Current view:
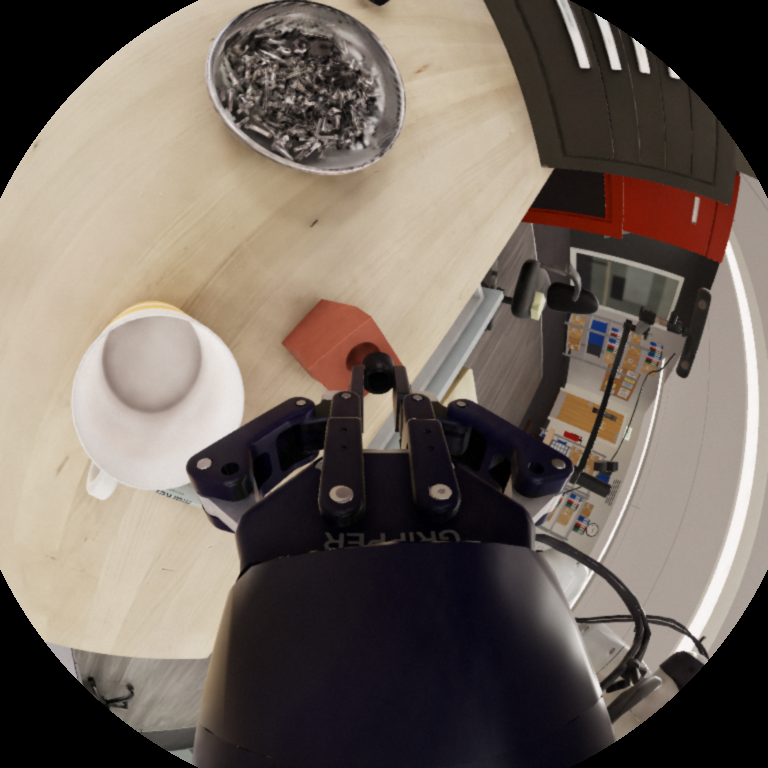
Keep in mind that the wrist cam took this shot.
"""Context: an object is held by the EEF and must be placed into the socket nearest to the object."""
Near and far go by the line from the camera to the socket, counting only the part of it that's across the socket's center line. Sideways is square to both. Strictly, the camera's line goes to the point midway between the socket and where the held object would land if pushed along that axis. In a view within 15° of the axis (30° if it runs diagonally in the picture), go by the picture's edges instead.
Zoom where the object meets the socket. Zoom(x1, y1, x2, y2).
zoom(320, 300, 420, 400)
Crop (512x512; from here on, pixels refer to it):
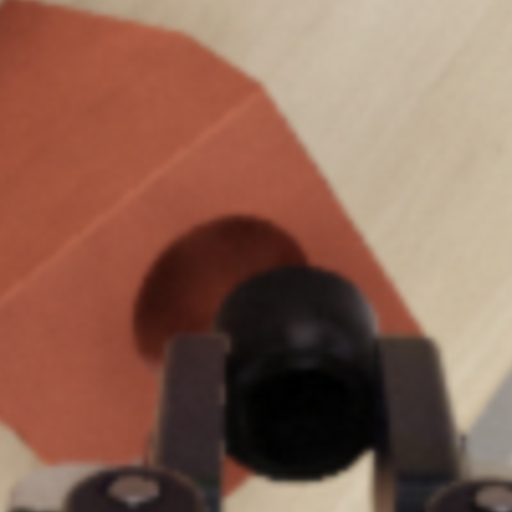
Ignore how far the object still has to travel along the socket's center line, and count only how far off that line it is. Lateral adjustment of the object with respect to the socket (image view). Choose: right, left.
Left
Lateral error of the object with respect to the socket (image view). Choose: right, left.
Right
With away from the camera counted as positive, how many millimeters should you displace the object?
-7.0 mm
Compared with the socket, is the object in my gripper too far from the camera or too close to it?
It's too far from the camera.
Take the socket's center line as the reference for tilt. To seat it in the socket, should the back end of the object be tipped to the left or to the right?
right
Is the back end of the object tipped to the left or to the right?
left
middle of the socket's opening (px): (224, 307)
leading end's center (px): (294, 338)
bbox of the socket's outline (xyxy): [133, 215, 312, 394]
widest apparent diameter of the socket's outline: 197 px
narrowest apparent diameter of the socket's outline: 160 px
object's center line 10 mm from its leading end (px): (297, 383)
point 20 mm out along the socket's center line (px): (294, 379)
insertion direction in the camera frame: [-0.44, -0.46, 0.77]
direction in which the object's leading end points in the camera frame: [-0.06, -0.57, 0.82]
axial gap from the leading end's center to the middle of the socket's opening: 5.0 mm
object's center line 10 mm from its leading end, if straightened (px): (330, 374)
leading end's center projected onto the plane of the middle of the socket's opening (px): (277, 321)
